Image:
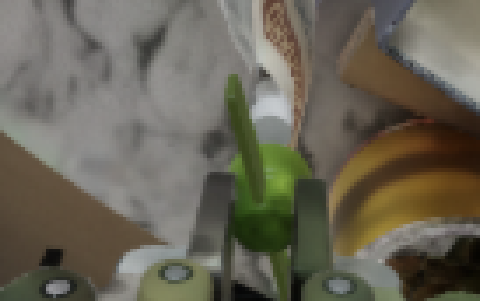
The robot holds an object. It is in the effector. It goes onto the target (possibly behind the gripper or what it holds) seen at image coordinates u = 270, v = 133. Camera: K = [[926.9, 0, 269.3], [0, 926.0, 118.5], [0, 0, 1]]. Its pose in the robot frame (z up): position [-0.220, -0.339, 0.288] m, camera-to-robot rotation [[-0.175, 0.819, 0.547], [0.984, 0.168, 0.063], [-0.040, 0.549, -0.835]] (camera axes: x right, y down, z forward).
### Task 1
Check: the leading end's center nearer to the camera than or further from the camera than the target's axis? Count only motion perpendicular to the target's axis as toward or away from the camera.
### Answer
further
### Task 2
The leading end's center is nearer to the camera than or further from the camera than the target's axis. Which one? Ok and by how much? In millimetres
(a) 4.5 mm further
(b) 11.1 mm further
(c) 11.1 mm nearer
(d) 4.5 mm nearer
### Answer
a
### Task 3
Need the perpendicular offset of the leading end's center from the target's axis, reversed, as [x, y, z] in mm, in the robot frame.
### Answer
[-4.4, -1.0, 0.0]
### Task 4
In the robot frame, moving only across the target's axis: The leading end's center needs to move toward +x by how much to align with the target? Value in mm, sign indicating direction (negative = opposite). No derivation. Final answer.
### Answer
-4.4
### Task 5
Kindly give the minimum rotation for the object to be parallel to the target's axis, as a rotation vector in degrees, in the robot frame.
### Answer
[0, -2, 0]
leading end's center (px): [270, 169]
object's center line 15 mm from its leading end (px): [267, 215]
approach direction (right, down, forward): [0.04, -0.55, 0.83]
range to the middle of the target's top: 20.6 cm
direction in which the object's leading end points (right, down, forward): [0.04, -0.58, 0.82]
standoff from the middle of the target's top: 7.5 mm
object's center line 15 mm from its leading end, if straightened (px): [267, 213]
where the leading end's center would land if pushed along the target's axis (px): [271, 150]
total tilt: 2 deg
